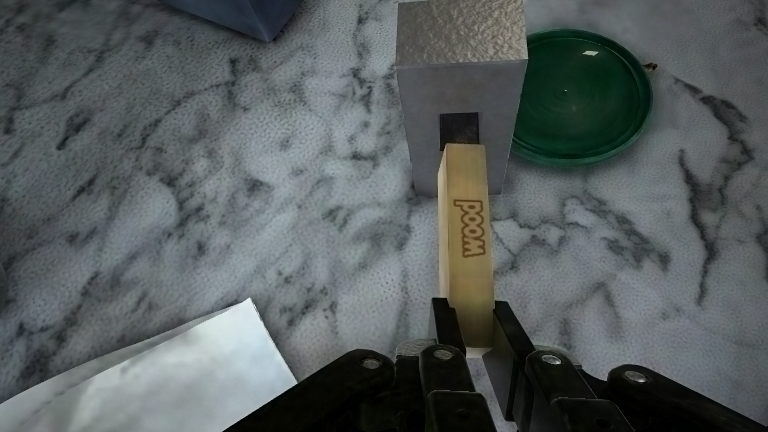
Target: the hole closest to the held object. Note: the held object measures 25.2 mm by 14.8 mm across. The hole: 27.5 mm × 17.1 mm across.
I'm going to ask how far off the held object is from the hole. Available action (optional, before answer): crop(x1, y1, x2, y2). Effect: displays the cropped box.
crop(280, 2, 710, 432)
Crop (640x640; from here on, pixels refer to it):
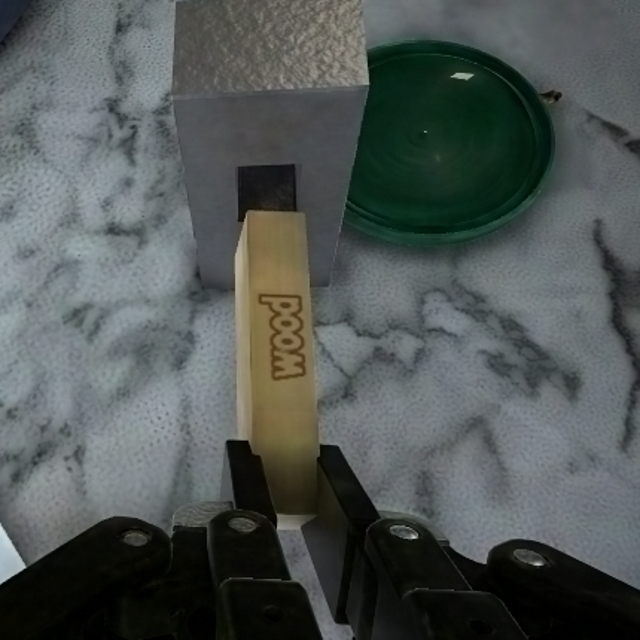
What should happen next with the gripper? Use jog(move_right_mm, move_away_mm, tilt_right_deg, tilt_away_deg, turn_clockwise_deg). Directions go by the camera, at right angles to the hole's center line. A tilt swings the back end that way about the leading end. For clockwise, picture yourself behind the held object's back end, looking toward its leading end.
jog(0.2, -0.6, -1, -1, -9)
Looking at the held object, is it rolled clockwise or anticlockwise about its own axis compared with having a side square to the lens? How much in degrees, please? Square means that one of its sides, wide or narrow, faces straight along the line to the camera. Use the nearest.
10.6 degrees clockwise
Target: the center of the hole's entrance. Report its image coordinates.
(267, 195)
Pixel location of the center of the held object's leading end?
(267, 235)
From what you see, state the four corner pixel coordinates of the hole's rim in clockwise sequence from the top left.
(234, 166), (302, 163), (297, 220), (237, 222)
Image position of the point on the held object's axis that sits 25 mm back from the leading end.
(271, 321)
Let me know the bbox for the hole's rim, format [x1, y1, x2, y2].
[234, 163, 302, 222]
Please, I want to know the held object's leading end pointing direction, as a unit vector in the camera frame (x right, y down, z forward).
[0.03, -0.92, 0.40]
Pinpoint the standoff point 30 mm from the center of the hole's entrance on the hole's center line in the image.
(269, 294)
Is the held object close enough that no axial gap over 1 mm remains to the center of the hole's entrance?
no
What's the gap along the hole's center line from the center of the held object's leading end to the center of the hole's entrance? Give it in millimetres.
12.3 mm
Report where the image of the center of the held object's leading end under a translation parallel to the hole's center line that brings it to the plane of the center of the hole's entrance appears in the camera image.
(267, 196)
